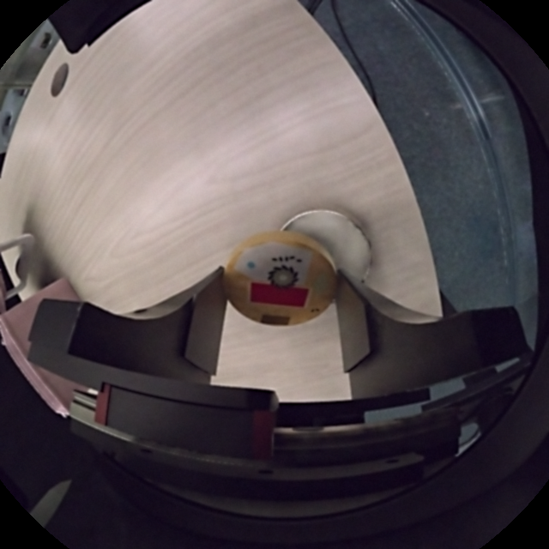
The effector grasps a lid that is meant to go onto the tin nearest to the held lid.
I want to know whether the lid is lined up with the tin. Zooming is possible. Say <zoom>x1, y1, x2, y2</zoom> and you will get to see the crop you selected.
<zoom>150, 110, 430, 390</zoom>
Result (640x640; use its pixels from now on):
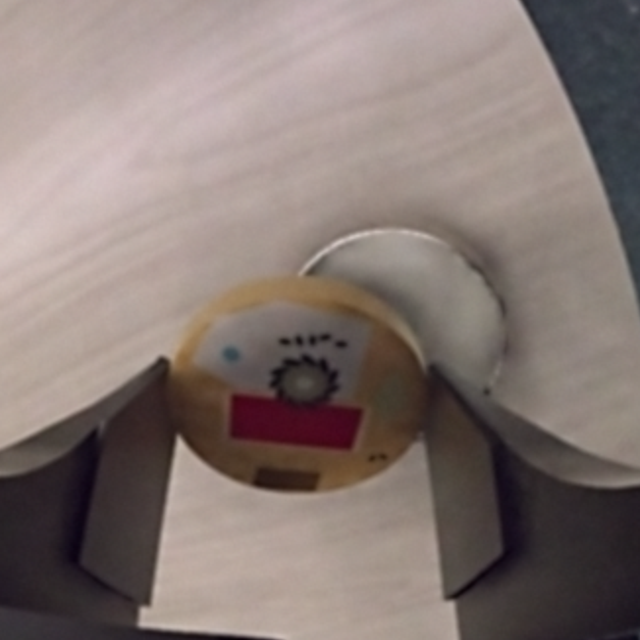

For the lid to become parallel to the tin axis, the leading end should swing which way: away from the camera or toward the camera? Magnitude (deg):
Away, 12.1°

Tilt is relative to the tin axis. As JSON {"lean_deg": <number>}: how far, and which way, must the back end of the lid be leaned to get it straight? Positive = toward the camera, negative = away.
{"lean_deg": 12.1}

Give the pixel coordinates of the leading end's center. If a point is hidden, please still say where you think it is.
[297, 388]

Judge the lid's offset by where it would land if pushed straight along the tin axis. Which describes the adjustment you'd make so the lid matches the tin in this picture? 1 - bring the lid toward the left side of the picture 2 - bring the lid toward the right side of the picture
2

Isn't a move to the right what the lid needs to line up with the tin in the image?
Yes

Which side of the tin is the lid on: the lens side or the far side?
the far side

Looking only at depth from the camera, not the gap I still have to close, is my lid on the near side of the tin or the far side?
It's on the far side.

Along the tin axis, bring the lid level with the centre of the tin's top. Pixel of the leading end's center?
[305, 370]

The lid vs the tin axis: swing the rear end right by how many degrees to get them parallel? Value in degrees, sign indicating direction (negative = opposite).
-11.4

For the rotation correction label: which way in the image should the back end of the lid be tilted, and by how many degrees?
Left, 11.4°

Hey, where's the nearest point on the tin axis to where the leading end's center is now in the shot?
[389, 362]

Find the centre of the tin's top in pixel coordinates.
[391, 344]

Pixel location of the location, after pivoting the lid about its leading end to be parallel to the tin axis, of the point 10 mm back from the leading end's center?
[290, 405]

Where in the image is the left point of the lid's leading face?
[170, 372]
